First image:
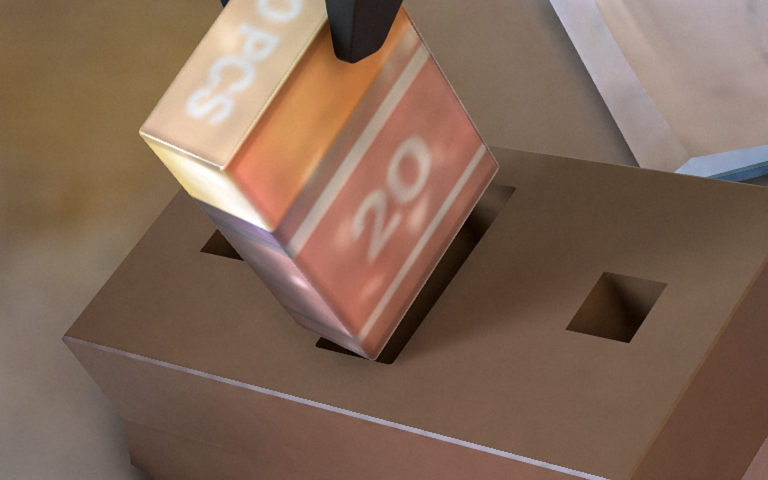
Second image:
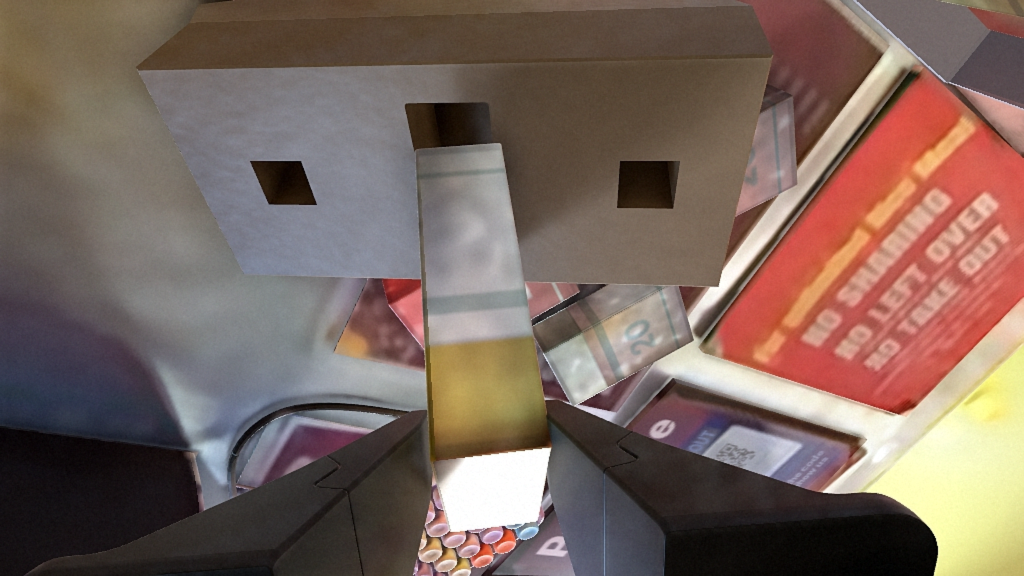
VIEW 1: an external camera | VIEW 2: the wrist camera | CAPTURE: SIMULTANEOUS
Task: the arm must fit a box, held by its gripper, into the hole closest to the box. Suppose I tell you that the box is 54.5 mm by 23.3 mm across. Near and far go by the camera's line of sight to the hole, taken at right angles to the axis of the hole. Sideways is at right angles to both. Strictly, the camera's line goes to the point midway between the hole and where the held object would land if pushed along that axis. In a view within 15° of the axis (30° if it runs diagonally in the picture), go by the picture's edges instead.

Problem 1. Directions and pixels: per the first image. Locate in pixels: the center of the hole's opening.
(416, 266)
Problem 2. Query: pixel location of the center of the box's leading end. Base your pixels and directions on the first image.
(398, 245)
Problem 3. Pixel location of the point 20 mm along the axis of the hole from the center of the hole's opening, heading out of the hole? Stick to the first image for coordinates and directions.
(380, 207)
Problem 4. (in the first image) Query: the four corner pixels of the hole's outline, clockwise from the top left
(439, 174), (517, 187), (391, 365), (313, 346)
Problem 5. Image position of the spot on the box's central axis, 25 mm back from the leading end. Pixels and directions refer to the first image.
(360, 190)
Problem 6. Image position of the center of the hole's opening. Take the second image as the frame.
(458, 184)
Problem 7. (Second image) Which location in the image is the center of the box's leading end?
(463, 214)
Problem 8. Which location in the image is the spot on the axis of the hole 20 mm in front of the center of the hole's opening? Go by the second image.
(447, 224)
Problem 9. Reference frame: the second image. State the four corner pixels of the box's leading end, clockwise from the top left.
(414, 148), (501, 142), (501, 265), (432, 271)
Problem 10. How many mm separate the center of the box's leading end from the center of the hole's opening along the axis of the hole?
11 mm
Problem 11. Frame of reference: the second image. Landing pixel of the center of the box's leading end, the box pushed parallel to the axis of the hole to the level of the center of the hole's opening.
(468, 192)
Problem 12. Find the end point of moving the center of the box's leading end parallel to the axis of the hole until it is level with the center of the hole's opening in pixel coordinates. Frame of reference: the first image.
(418, 277)
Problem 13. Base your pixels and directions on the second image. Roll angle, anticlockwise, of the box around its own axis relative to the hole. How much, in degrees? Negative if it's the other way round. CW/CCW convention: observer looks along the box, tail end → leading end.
-5
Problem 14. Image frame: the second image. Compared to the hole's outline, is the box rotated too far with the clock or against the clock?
with
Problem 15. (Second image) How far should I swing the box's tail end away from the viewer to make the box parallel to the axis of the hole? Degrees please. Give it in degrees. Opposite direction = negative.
-6
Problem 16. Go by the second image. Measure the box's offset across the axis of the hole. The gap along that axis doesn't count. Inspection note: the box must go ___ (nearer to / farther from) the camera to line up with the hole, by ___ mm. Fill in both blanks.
Nearer to, 2 mm
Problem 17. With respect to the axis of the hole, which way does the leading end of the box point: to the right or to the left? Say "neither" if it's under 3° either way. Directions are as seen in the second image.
Left
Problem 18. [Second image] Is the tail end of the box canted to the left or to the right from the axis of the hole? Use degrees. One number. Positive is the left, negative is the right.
-16
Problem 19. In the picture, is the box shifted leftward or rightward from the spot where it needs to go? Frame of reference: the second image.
It's shifted rightward.
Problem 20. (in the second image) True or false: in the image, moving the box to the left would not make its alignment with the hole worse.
True
